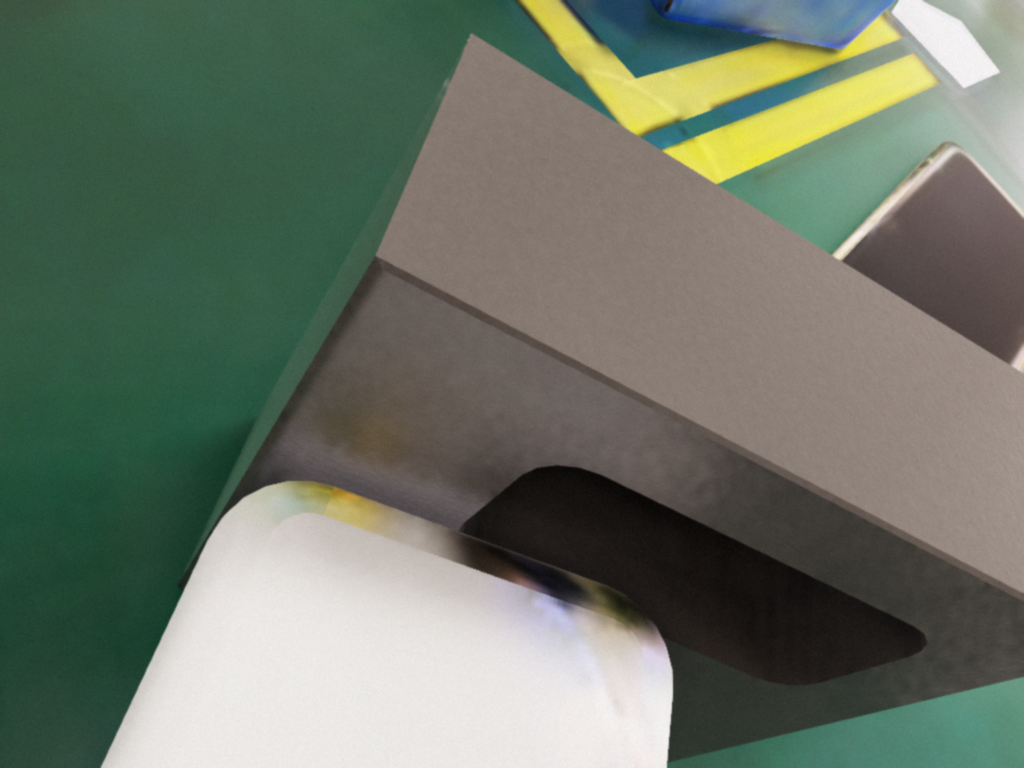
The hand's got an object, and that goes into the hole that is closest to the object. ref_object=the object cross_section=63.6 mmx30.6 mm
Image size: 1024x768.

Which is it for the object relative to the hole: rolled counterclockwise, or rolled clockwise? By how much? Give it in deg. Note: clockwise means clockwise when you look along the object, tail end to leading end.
counterclockwise, 7.8 degrees
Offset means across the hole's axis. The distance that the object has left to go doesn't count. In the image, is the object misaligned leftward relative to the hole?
Yes
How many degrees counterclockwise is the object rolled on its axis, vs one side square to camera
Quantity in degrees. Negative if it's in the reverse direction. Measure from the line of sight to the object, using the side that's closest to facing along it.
-10.7
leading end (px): (451,563)
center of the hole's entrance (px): (689,591)
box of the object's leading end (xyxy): [270, 462, 648, 644]
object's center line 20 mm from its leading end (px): (414,700)
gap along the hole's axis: 3 mm
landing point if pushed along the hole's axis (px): (455,548)
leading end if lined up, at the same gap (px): (688,608)
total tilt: 0.3 degrees
